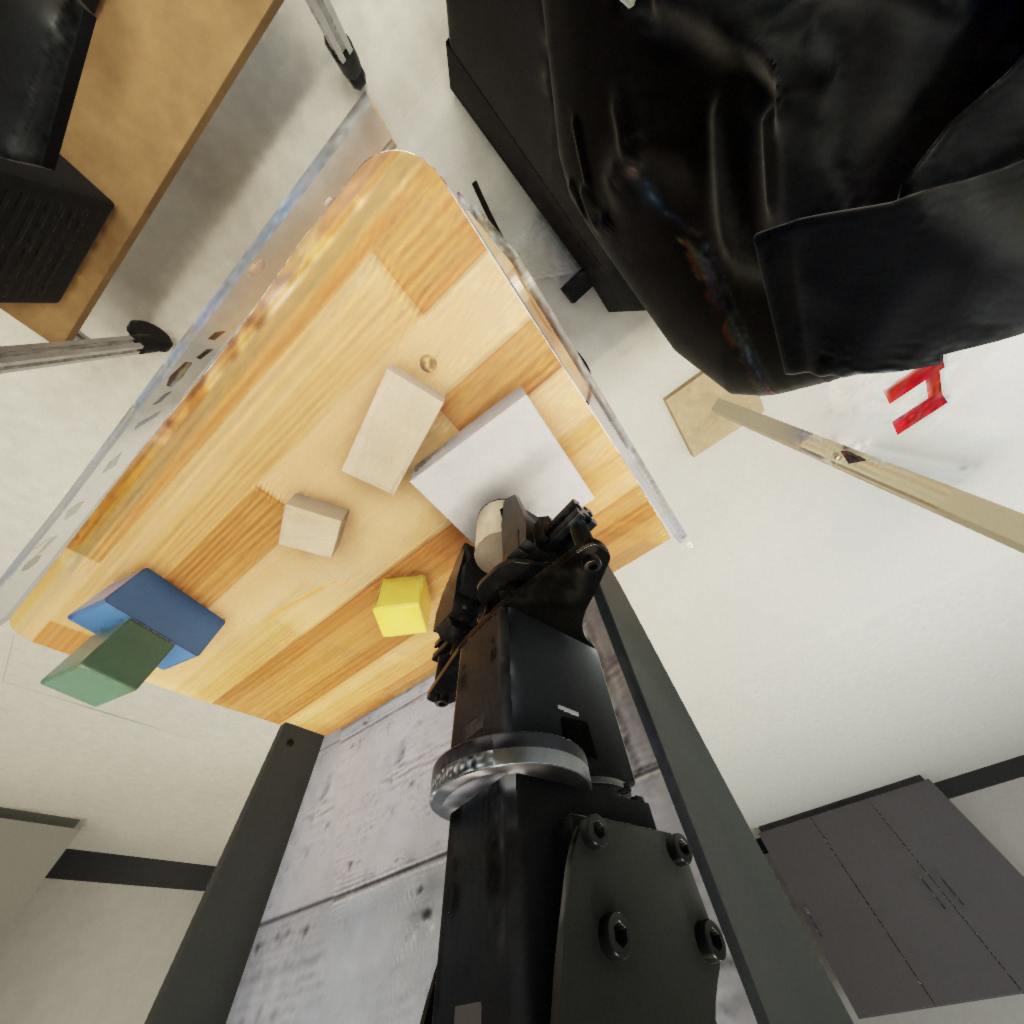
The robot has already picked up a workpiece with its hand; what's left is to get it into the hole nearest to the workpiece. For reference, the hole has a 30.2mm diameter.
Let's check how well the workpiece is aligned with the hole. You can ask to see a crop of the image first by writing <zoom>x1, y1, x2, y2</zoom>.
<zoom>450, 460, 550, 560</zoom>
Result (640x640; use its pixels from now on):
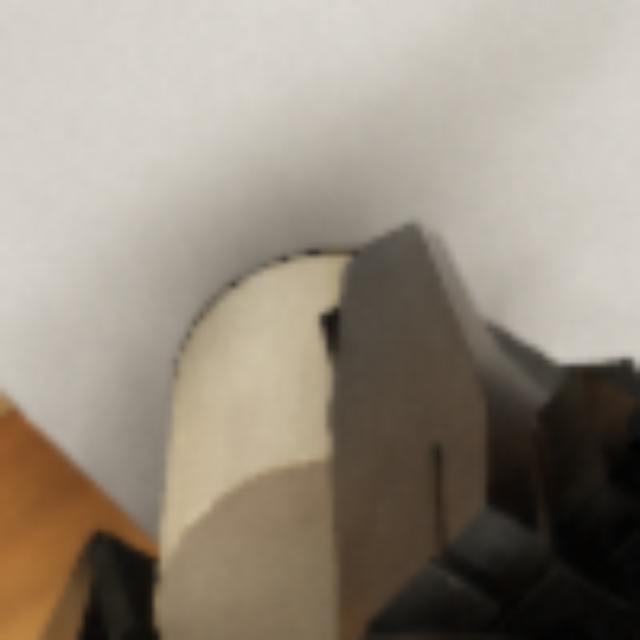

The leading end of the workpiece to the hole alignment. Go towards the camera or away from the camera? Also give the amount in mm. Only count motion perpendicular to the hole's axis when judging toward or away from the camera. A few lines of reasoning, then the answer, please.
Leading end at (340, 395), hole at (336, 390)
Gap along the axis ≈ 5.6 mm
Pushed straight in, it lands at (335, 361)
Its miss has a component of 28.4 px towards the camera
Scale that way ≈ 9.12 px/mm
Offset = 28.4 / 9.12 = 3.1 mm
Answer: Away, 3.1 mm

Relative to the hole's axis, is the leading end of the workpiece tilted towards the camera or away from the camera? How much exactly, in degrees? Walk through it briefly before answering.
If it were straight, the workpiece would be seen about 34° from end-on
It's seen about 33° from end-on
Its back end leans 34 - 33 = 1° towards the camera, so its leading end points away from the camera
Answer: Away, 1 deg

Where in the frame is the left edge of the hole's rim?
(173, 413)

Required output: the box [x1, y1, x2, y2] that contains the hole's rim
[171, 248, 498, 521]

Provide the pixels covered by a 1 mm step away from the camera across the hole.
9.0
